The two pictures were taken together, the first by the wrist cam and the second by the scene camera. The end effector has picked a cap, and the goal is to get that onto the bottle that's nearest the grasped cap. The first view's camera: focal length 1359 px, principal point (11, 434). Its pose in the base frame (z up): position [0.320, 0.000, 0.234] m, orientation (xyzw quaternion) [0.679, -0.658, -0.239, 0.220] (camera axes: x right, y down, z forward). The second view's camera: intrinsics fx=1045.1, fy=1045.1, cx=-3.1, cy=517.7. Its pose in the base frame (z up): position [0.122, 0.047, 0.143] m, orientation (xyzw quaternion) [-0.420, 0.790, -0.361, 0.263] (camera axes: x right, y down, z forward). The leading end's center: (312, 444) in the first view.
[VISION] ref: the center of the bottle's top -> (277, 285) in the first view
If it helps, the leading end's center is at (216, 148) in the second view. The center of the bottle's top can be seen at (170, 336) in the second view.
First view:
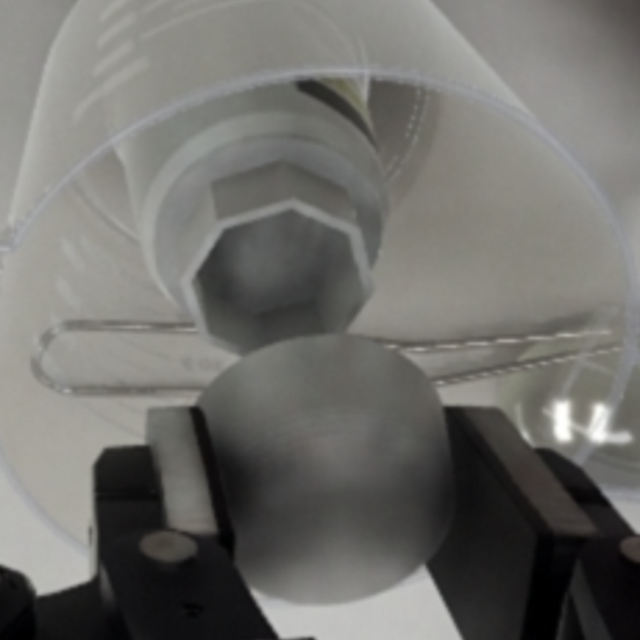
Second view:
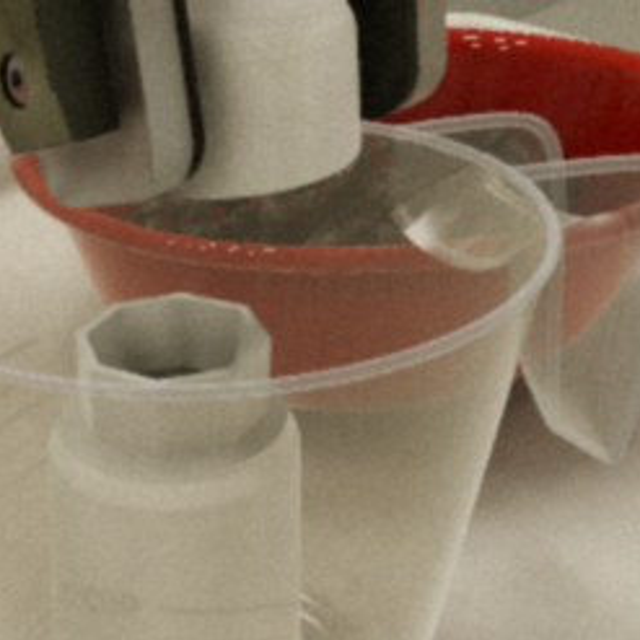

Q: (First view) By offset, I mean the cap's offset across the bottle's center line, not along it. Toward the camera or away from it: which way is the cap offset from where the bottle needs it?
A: Away
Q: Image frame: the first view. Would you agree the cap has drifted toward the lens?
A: No
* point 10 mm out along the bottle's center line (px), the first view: (286, 326)
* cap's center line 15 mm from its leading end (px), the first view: (331, 524)
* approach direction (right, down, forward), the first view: [0.03, -0.61, 0.79]
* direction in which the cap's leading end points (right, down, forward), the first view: [0.03, -0.61, 0.79]
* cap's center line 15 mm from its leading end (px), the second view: (218, 9)
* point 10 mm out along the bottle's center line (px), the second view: (169, 267)
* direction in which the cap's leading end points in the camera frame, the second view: [0.11, 0.80, 0.60]
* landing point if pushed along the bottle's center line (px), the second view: (213, 348)
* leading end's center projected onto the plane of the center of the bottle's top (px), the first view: (285, 326)
